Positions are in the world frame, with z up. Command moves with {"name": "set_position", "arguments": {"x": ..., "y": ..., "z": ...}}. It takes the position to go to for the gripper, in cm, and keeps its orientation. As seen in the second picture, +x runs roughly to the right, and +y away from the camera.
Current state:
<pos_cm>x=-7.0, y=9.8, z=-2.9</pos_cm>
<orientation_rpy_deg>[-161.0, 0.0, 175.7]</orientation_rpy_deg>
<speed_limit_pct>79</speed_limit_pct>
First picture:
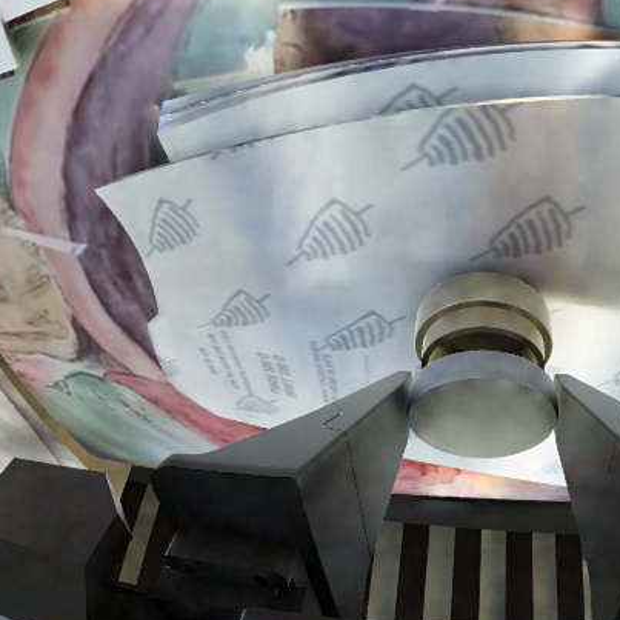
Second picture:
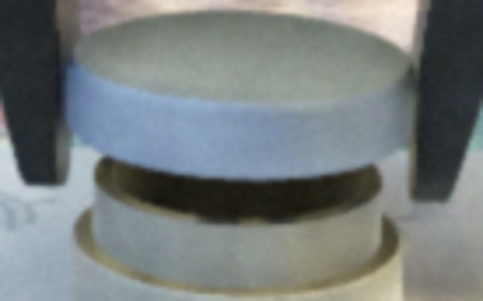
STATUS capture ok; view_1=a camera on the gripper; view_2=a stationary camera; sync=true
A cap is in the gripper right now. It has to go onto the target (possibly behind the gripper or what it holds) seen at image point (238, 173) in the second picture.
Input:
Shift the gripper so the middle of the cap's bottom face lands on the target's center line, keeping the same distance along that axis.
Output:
{"name": "set_position", "arguments": {"x": -7.0, "y": 10.1, "z": -2.9}}
